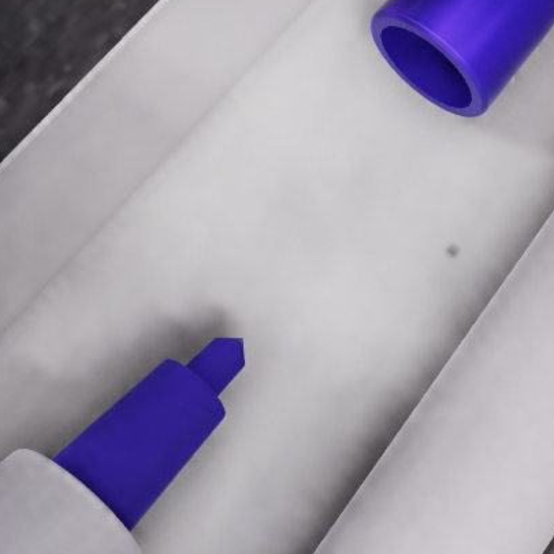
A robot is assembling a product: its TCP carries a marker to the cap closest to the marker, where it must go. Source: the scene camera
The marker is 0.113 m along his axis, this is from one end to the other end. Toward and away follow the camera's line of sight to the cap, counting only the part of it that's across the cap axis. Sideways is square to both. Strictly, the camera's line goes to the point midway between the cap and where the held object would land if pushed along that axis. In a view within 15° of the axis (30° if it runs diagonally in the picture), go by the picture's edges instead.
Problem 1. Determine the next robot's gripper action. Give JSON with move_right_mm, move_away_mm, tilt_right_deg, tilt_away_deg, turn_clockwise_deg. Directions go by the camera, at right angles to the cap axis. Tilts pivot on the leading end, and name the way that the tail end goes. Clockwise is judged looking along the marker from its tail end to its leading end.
{"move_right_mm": -3.9, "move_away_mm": -2.0, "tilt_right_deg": 3, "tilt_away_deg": 8, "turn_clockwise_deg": 0}
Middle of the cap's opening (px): (426, 67)
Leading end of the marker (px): (242, 338)
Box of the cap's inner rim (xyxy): [381, 26, 471, 108]
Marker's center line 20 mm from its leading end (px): (97, 489)
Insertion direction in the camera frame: [0.58, -0.72, 0.37]
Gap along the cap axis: 33.2 mm
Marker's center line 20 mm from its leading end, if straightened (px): (103, 500)
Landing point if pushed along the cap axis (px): (449, 97)
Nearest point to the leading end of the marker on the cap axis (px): (214, 308)
